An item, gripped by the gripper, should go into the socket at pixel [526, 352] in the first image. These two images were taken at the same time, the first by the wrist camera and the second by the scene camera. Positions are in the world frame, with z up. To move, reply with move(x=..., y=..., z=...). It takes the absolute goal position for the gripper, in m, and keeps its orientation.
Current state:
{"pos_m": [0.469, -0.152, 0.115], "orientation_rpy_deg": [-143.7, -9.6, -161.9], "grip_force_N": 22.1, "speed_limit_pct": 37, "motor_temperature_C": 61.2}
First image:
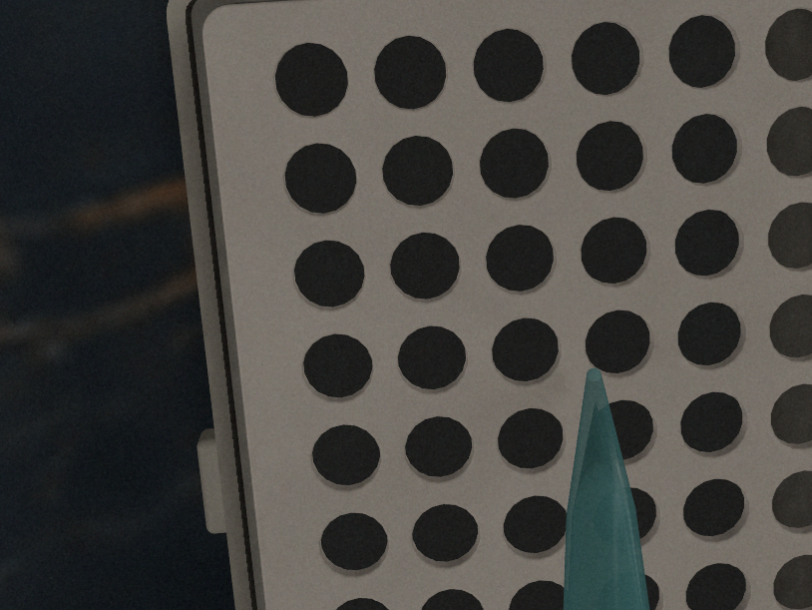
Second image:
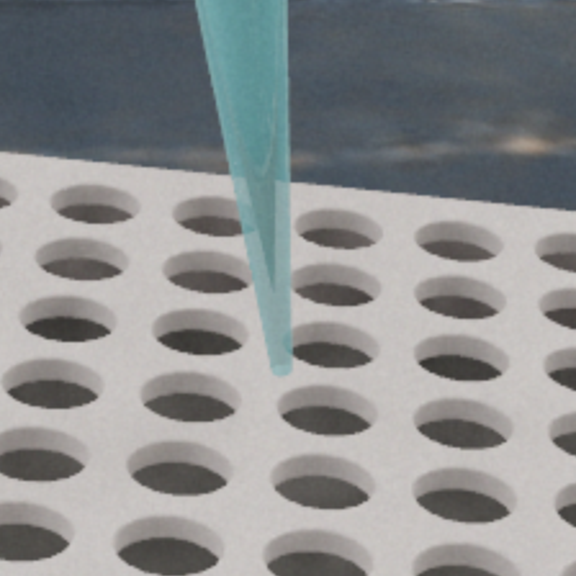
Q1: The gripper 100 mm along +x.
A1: move(x=0.569, y=-0.152, z=0.115)
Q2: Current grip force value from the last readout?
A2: 22.1 N
